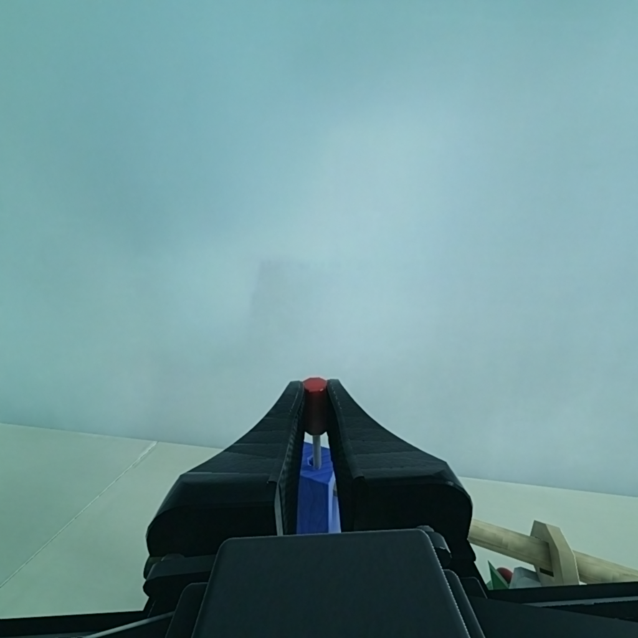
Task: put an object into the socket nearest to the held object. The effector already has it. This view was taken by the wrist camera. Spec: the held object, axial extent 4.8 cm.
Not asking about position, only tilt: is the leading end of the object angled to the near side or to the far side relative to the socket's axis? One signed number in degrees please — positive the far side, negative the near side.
-1
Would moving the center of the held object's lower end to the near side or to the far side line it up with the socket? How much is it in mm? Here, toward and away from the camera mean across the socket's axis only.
far side, 7 mm
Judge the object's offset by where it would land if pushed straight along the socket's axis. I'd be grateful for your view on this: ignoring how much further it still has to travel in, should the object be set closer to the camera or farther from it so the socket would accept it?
farther
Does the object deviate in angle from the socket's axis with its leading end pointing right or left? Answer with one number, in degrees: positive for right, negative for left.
+1
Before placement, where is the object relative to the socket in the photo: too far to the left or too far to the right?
It's too far to the right.
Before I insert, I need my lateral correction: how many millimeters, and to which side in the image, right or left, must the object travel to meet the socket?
2 mm, left
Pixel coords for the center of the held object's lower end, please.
[317, 468]
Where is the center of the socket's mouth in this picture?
[314, 460]
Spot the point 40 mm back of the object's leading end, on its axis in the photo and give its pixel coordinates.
[315, 398]
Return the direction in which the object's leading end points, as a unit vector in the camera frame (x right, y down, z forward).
[0.03, 0.97, 0.23]
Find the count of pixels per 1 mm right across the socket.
1.9
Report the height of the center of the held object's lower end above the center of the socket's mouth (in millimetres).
1 mm
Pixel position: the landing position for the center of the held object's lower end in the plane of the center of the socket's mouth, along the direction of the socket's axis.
[317, 470]
